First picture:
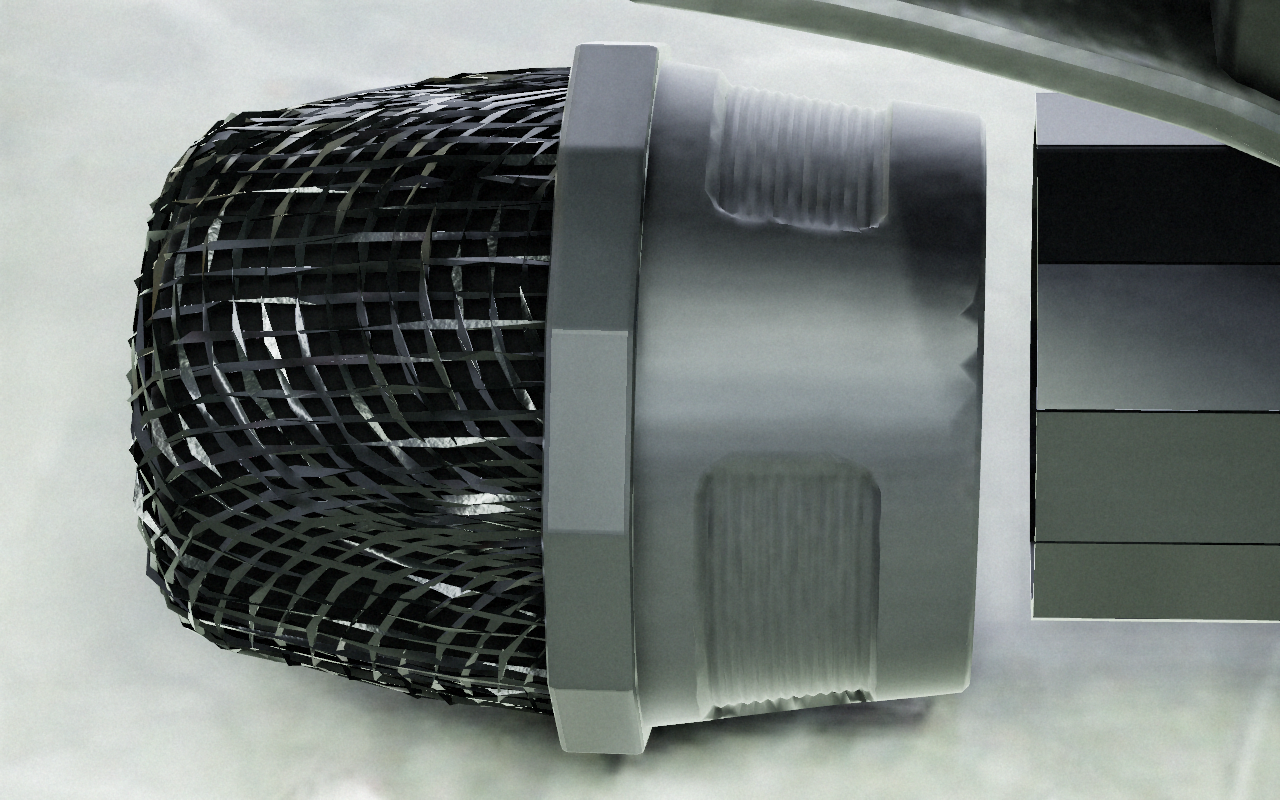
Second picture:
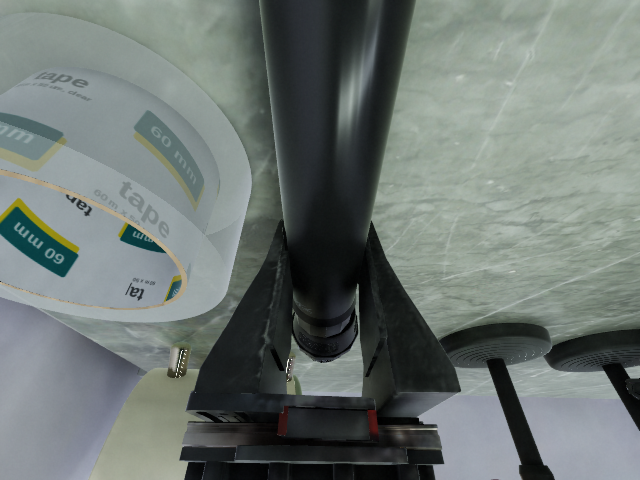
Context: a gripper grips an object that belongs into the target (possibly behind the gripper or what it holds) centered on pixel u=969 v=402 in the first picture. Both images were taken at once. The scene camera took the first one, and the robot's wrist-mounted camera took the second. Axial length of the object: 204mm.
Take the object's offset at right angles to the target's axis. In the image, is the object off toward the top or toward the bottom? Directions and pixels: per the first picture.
Top
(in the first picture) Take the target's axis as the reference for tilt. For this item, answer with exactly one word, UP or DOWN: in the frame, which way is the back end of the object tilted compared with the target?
UP
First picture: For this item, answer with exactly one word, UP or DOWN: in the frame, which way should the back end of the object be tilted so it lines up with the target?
DOWN
